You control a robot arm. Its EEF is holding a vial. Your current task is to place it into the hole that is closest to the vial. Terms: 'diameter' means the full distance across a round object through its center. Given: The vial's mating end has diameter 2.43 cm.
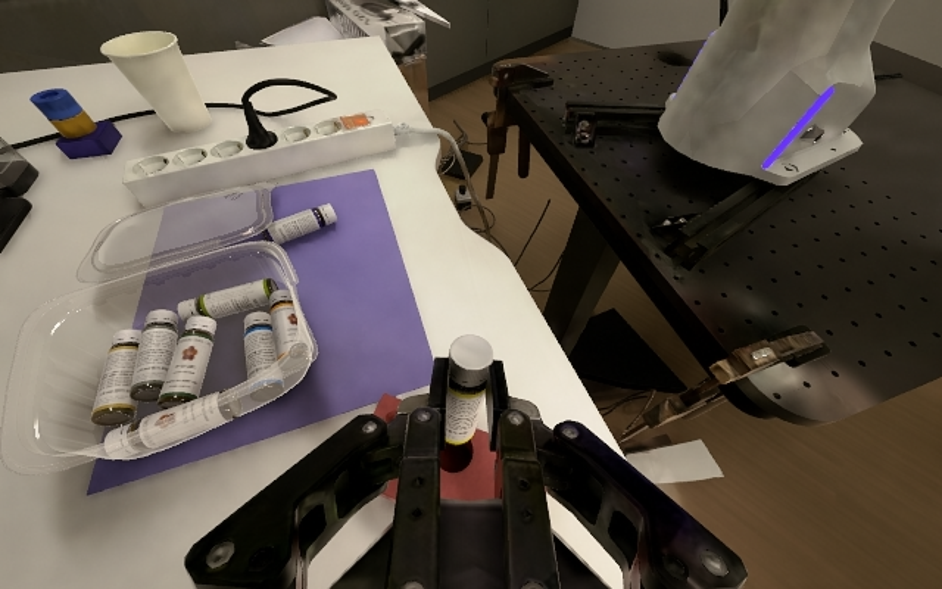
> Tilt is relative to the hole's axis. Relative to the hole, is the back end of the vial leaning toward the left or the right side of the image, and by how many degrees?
Toward the right side, 6 degrees
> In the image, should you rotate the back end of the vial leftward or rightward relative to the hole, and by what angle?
Leftward, 6°
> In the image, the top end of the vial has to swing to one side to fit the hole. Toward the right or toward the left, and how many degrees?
Toward the left, 6°
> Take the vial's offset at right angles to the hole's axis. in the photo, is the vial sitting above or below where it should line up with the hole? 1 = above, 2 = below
1
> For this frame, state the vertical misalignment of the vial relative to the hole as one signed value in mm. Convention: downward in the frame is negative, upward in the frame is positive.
+10 mm
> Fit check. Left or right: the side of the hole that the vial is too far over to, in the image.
Right
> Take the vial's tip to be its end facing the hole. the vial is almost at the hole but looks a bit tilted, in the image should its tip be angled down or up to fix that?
its tip should be angled up.
